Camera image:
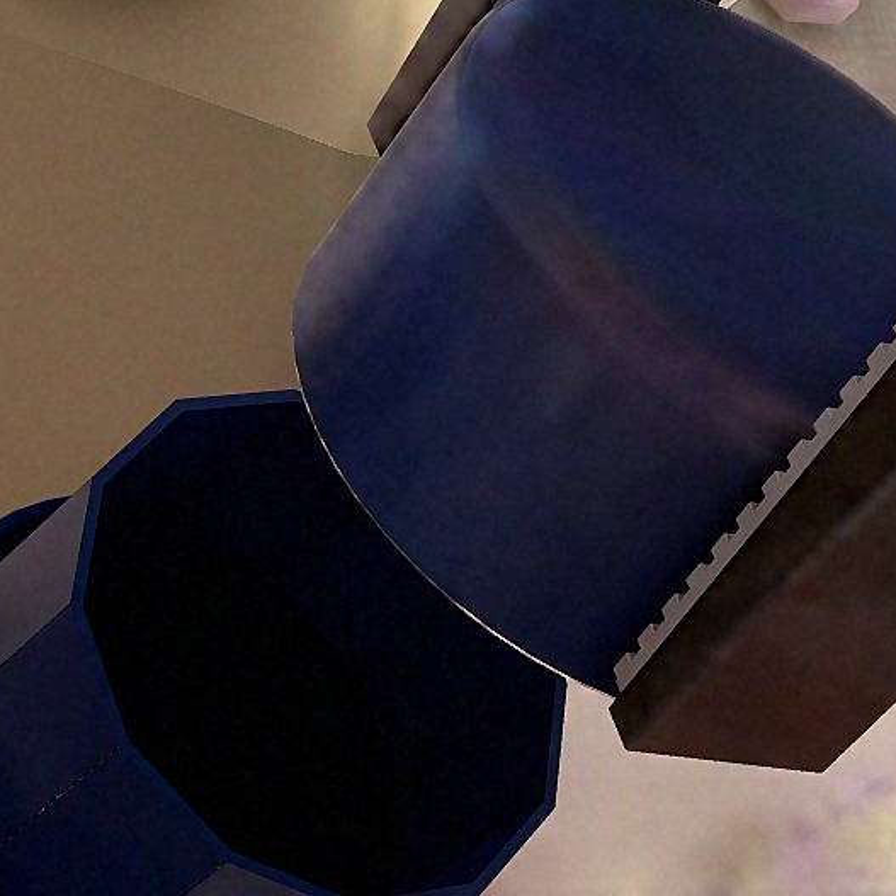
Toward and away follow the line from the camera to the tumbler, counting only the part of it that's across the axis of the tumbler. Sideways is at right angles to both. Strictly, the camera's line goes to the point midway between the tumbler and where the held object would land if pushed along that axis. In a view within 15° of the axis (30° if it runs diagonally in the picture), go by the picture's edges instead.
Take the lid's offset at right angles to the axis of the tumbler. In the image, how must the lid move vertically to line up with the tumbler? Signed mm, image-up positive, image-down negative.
+2 mm

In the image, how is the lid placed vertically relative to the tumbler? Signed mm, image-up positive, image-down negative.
-2 mm

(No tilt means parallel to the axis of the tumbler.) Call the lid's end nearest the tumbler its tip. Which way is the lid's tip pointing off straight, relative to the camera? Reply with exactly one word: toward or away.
toward

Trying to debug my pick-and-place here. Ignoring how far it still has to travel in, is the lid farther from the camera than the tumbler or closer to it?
Farther

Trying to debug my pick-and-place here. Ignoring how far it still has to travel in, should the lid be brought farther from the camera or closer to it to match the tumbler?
Closer

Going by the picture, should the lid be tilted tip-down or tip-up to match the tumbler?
tip-up

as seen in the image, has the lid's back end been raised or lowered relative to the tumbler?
it's been raised.

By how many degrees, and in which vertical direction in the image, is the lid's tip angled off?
11° down
